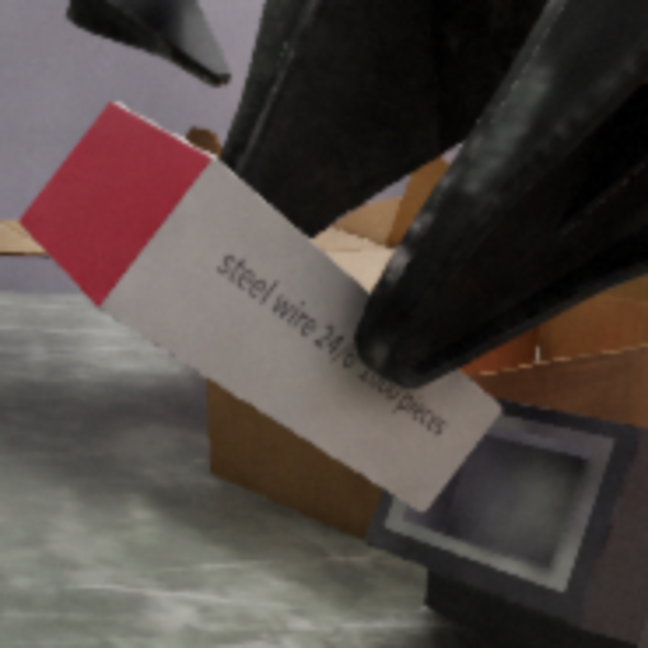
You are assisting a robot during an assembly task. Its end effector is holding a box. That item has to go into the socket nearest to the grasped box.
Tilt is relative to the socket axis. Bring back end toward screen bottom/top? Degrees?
Toward screen bottom, 8°

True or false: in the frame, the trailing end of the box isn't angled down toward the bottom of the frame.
True

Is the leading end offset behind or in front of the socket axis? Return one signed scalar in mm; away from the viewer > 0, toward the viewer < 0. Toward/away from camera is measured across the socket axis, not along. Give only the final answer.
9.0

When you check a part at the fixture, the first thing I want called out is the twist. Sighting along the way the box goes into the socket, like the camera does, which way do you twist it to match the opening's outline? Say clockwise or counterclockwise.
counterclockwise

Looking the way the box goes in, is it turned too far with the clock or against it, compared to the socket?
With it
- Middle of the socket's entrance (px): (490, 486)
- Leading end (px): (404, 415)
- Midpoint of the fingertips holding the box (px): (333, 321)
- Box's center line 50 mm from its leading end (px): (204, 266)
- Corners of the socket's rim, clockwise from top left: (439, 413), (591, 448), (549, 572), (401, 520)
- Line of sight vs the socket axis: 40°
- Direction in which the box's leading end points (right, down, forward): [0.54, 0.42, 0.73]
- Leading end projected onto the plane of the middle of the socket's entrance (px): (470, 447)
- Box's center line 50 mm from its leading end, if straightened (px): (182, 308)
